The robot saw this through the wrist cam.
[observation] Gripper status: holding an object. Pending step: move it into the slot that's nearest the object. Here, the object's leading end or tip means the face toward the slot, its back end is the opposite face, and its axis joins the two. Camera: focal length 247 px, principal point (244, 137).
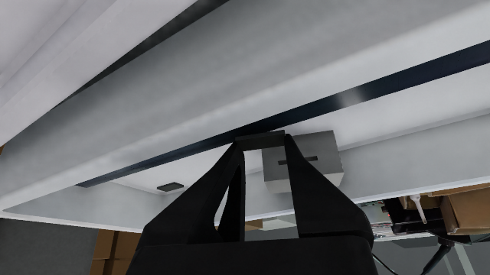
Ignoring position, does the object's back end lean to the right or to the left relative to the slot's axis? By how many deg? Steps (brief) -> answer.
Leading end at (263, 146)
10 mm back along its center line: (261, 139)
If it were straight, that would be at (261, 139)
The difference has a component of 0.4 px to the left
At about 1.75 px/mm, that's 0.4 / 1.75 = 0.2 mm
Its back end leans asin(0.2 / 10) = 1° that way, so its leading end points to the right
Answer: left, 1 degree

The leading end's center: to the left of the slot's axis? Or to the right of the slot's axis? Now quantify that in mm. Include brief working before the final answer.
Leading end at (263, 146), slot at (297, 160)
Gap along the axis ≈ 38.7 mm
Pushed straight in, it lands at (271, 168)
Its miss has a component of 27.1 px to the left
Scale that way ≈ 1.37 px/mm
Offset = 27.1 / 1.37 = 19.8 mm
Answer: left, 19.8 mm

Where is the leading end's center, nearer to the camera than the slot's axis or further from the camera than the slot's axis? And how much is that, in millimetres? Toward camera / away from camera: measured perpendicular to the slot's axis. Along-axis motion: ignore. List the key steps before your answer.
Leading end at (263, 146), slot at (297, 160)
Gap along the axis ≈ 38.7 mm
Pushed straight in, it lands at (271, 168)
Its miss has a component of 3.6 px nearer to the camera
Scale that way ≈ 1.27 px/mm
Offset = 3.6 / 1.27 = 2.8 mm
Answer: nearer, 2.8 mm
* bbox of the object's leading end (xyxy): [241, 141, 287, 151]
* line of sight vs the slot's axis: 22 degrees
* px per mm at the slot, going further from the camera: 1.3
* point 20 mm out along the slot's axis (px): (296, 149)
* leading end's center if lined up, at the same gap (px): (295, 136)
